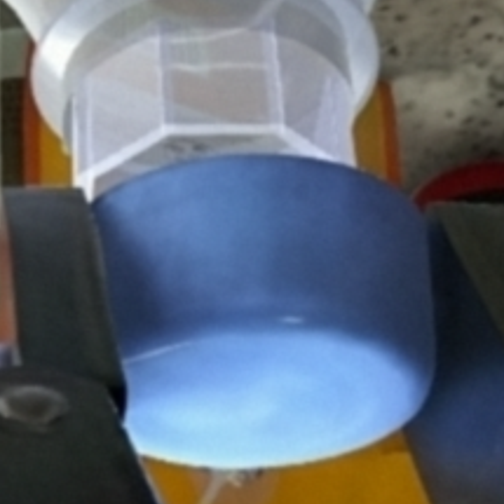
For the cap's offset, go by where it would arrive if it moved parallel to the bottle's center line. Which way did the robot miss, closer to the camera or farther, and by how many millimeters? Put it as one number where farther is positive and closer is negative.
-2.0 mm

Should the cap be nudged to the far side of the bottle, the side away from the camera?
Yes

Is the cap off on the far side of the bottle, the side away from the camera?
No

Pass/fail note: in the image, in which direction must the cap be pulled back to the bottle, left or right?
Left

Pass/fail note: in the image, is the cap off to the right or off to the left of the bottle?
Off to the right

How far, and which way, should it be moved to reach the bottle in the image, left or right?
2.3 mm left

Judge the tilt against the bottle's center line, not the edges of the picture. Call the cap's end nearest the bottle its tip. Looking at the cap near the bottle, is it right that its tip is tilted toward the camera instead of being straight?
Yes
